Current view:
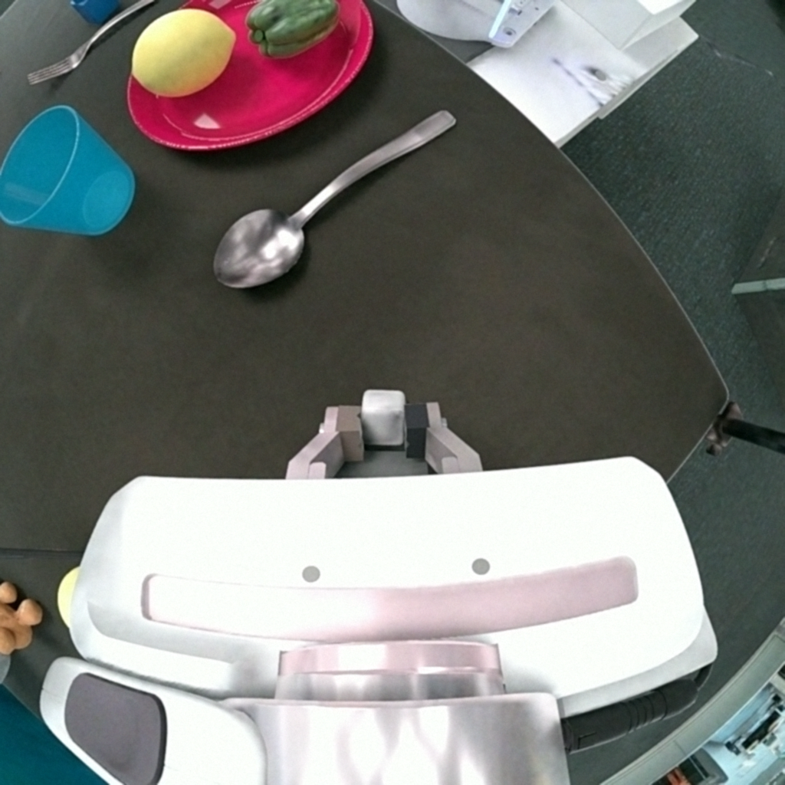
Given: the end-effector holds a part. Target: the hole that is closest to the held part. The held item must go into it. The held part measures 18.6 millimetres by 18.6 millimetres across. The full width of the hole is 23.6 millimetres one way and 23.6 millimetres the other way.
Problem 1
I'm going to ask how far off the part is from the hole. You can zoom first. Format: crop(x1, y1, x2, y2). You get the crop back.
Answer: crop(330, 390, 440, 500)
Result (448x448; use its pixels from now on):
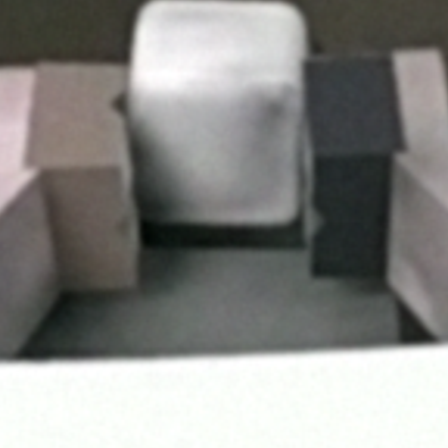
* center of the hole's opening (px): [231, 174]
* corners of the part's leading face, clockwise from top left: [141, 133], [293, 139], [297, 232], [131, 226]
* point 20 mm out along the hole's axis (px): [238, 40]
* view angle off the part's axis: 55 degrees
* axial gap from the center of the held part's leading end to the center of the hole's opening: 3 mm

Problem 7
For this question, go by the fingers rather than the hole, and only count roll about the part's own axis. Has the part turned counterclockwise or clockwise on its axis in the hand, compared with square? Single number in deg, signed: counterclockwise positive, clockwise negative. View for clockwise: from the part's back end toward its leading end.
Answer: -1

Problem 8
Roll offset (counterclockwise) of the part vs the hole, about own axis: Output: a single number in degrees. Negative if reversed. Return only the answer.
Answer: -2
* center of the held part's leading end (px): [216, 181]
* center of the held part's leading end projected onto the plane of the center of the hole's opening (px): [215, 201]

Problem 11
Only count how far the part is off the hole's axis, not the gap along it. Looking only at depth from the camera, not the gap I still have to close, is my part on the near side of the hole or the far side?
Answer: It's on the near side.

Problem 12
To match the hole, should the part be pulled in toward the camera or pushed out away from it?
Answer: Pushed out

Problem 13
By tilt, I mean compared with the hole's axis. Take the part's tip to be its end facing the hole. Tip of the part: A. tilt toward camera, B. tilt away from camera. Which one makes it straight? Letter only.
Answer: B

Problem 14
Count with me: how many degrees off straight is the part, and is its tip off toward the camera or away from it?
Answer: 10 degrees, toward the camera.
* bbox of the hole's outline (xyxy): [126, 103, 339, 251]
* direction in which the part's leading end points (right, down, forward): [-0.04, 0.88, 0.48]

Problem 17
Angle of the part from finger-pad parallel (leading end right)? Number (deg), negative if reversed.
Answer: -4
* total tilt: 10 degrees
